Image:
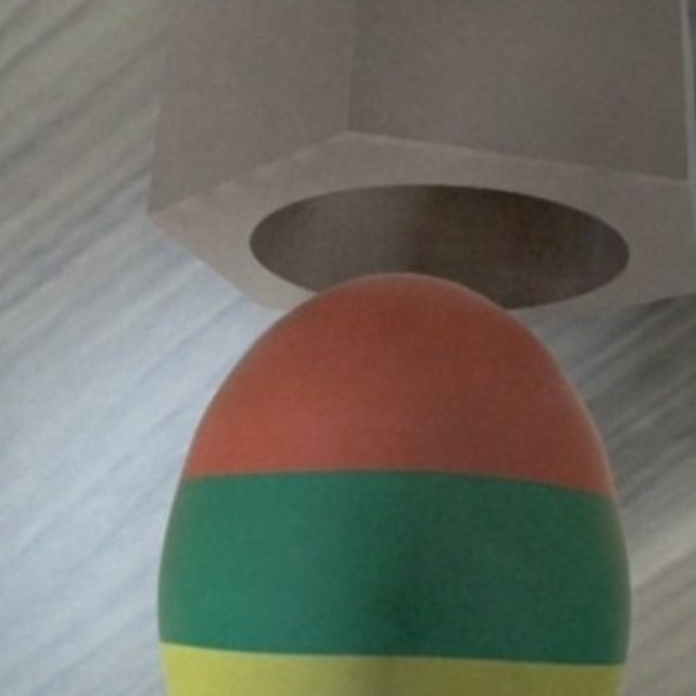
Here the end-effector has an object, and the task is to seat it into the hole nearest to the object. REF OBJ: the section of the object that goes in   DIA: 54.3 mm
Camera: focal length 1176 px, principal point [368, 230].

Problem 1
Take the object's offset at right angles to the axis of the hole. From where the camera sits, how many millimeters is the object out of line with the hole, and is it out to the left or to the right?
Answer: 5 mm, to the left
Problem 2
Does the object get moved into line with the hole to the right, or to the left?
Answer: right
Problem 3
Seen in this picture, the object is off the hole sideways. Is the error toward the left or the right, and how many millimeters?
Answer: Toward the left, 5 mm
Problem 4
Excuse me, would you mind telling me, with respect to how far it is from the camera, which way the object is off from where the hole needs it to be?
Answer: Too near the camera
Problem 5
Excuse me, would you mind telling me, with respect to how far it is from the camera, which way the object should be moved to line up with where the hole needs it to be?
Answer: Farther from the camera
